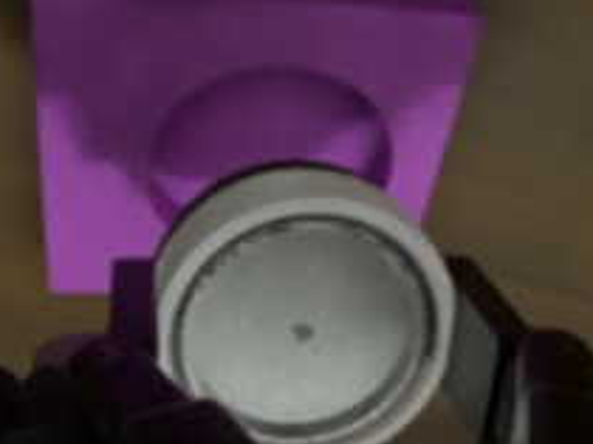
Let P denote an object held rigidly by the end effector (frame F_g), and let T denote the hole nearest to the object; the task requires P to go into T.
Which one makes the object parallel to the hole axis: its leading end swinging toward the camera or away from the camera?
Toward
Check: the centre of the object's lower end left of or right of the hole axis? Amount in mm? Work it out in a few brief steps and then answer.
Leading end at (287, 292), hole at (269, 172)
Gap along the axis ≈ 40.4 mm
Pushed straight in, it lands at (267, 169)
Its miss has a component of 1.9 px left
Scale that way ≈ 4.14 px/mm
Offset = 1.9 / 4.14 = 0.5 mm
Answer: 0.5 mm left
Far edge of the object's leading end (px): (310, 405)
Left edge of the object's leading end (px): (151, 320)
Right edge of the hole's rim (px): (393, 152)
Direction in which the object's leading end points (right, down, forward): [-0.04, -0.47, 0.88]
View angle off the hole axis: 40°
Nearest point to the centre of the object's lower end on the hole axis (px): (290, 294)
